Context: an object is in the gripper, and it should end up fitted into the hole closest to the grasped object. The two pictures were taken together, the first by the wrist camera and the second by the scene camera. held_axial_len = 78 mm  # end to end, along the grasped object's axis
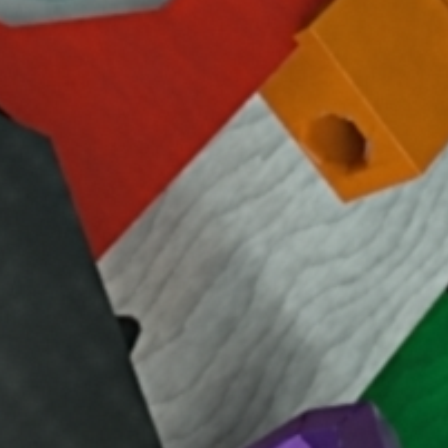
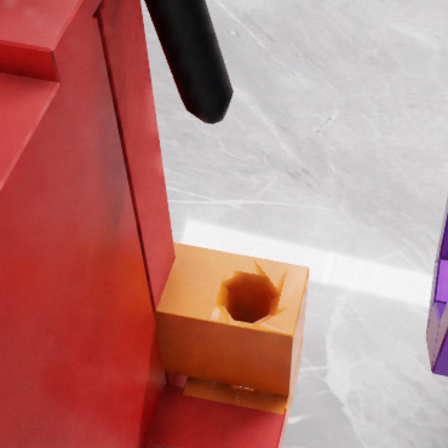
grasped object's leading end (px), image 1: [134, 324]
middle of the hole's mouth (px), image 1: [334, 144]
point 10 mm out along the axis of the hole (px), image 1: [298, 184]
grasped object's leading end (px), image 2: [214, 117]
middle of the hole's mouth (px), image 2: [248, 299]
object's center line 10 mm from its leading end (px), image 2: [195, 59]
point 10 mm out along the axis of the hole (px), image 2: [247, 268]
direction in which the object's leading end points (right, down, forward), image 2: [0.17, 0.66, 0.73]
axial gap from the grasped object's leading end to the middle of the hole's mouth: 47 mm
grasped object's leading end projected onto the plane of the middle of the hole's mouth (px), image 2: [225, 295]
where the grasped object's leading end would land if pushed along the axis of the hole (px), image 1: [317, 122]

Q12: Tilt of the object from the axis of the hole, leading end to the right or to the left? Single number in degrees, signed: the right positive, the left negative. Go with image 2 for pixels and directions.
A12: 13

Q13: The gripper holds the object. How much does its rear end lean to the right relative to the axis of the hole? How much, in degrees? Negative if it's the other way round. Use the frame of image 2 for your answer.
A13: -13

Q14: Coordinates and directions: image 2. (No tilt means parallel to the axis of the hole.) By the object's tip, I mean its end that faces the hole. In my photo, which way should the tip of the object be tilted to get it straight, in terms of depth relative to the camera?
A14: Away from the camera

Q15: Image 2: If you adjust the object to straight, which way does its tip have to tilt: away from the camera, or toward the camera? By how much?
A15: Away from the camera, 7 degrees

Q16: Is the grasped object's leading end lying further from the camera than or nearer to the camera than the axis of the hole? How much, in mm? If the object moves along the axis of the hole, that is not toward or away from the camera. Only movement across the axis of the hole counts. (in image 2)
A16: further, 1 mm

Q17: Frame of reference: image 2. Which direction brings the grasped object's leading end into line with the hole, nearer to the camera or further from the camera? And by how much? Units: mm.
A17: nearer, 1 mm
